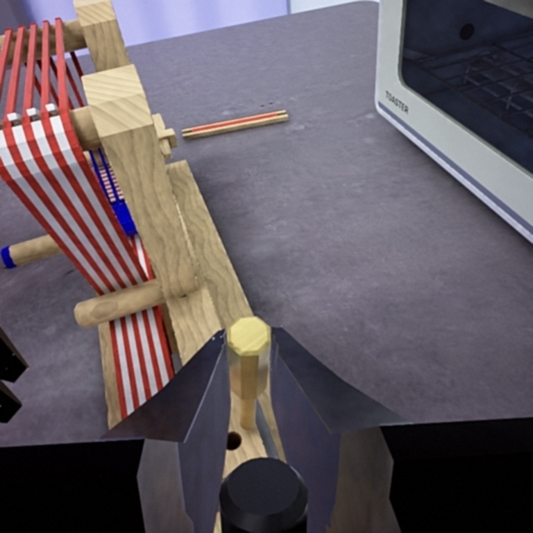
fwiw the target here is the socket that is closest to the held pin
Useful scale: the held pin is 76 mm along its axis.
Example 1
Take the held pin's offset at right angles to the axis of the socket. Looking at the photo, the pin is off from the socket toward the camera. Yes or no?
No

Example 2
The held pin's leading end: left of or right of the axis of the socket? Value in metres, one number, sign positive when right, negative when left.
0.008

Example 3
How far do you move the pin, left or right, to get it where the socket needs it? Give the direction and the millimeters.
8 mm left

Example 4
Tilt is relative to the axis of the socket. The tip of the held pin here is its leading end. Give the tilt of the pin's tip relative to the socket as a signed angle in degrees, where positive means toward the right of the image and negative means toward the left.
-4°

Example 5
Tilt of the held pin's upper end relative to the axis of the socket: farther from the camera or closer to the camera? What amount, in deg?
14 degrees closer

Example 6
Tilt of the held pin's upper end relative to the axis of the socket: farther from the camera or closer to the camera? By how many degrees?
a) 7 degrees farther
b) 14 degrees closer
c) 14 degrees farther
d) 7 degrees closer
b

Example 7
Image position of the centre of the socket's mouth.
(231, 440)

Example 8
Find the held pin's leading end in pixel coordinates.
(247, 423)

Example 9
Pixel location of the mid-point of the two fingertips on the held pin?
(248, 346)

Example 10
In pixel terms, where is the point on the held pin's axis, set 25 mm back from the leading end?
(247, 401)

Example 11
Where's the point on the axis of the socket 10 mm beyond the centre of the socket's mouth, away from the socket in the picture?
(227, 427)

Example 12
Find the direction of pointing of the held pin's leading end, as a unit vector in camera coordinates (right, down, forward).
[-0.04, 0.58, 0.82]

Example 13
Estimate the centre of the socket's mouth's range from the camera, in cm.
20.0 cm

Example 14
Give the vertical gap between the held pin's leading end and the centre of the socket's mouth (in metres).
0.002

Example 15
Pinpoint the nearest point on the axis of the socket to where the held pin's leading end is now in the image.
(231, 438)

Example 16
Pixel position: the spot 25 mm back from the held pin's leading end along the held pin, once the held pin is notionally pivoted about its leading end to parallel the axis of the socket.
(237, 388)

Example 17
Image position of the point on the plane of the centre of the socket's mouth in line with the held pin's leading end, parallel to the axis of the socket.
(247, 426)
